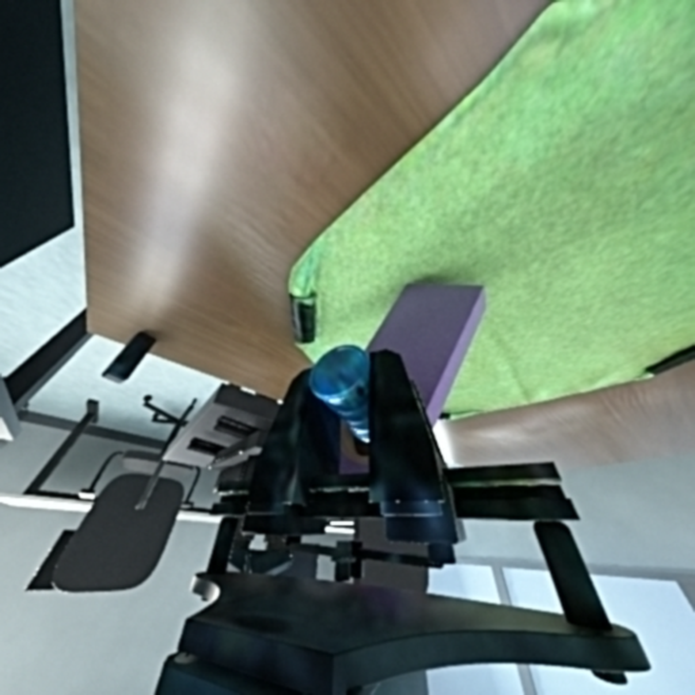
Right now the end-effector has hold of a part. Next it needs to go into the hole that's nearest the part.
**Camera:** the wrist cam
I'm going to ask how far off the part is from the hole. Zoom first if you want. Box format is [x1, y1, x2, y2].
[320, 350, 470, 500]
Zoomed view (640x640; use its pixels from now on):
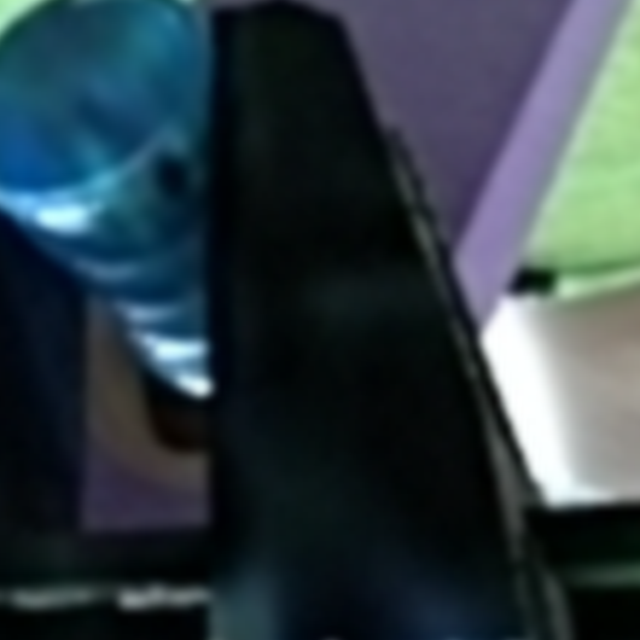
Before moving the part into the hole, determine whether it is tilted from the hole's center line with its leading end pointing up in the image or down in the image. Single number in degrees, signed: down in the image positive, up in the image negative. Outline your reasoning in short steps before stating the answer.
Leading end at [227, 281]
30 mm back along its center line: [99, 113]
If it were straight, that would be at [97, 134]
The difference has a component of 21.4 px up in the image
At about 10.26 px/mm, that's 21.4 / 10.26 = 2.1 mm
Its back end leans asin(2.1 / 30) = 4° that way, so its leading end points down in the image
Answer: 4
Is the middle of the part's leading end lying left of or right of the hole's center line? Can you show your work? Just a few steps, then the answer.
Leading end at [227, 281], hole at [206, 325]
Gap along the axis ≈ 10.4 mm
Pushed straight in, it lands at [261, 319]
Its miss has a component of 55.8 px right
Scale that way ≈ 8.74 px/mm
Offset = 55.8 / 8.74 = 6.4 mm
Answer: right
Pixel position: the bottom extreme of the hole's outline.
[214, 454]
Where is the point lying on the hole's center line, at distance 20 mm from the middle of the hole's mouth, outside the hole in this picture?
[130, 249]
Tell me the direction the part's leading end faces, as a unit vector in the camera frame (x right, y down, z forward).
[0.42, 0.65, 0.63]
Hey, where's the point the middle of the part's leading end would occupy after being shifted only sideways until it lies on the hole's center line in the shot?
[169, 288]
